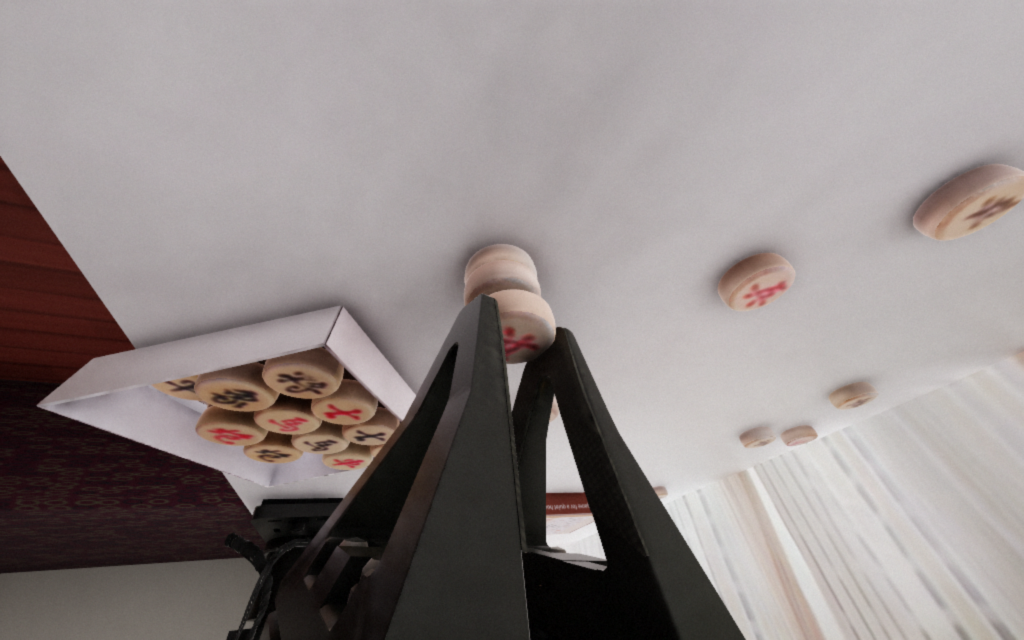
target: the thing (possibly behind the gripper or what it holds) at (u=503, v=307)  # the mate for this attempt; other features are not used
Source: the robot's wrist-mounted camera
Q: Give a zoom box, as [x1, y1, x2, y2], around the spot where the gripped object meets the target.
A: [410, 260, 560, 410]
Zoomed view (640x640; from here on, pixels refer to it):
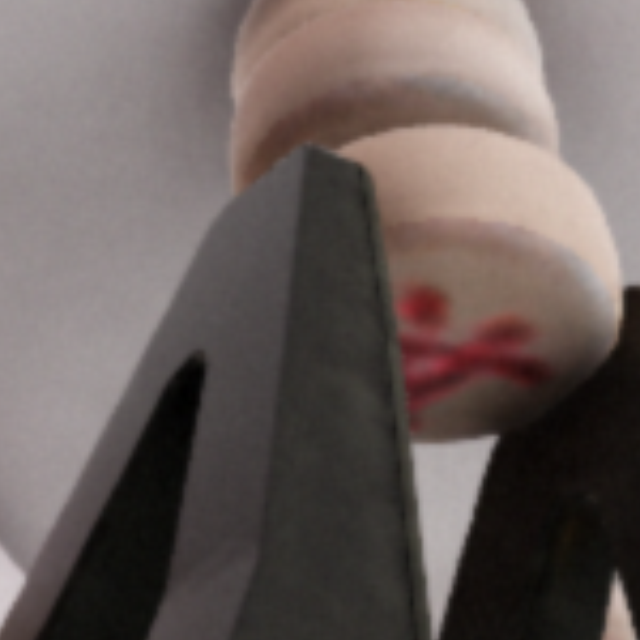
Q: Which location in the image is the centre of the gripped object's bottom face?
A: [431, 244]
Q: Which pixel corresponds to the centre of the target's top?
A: [400, 201]
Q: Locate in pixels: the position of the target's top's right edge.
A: [561, 178]
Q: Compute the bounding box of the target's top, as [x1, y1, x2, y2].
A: [238, 78, 558, 305]
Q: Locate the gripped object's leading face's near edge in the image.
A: [414, 115]
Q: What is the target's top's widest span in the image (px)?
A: 323 px
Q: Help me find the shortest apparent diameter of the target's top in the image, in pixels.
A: 224 px
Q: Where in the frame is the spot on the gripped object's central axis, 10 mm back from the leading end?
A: [439, 348]
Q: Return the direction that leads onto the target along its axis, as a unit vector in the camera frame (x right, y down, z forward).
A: [-0.11, -0.74, 0.67]
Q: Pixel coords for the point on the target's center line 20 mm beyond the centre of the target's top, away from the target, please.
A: [427, 404]
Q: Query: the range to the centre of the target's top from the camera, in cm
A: 11.1 cm
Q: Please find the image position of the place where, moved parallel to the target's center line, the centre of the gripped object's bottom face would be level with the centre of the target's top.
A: [422, 181]
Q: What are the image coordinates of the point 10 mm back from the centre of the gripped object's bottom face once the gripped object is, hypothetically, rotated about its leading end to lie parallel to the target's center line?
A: [446, 348]
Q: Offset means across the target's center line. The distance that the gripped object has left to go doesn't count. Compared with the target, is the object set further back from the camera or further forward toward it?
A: Further forward
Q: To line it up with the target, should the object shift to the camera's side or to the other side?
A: the other side
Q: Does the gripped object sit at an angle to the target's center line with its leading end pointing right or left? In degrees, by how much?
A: right, 3 deg
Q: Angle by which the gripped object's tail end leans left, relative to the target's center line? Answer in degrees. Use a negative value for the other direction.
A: 3
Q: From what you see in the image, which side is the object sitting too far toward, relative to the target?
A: The right
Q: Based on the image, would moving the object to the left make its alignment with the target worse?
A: No
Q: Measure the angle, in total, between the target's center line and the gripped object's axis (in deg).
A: 3 deg
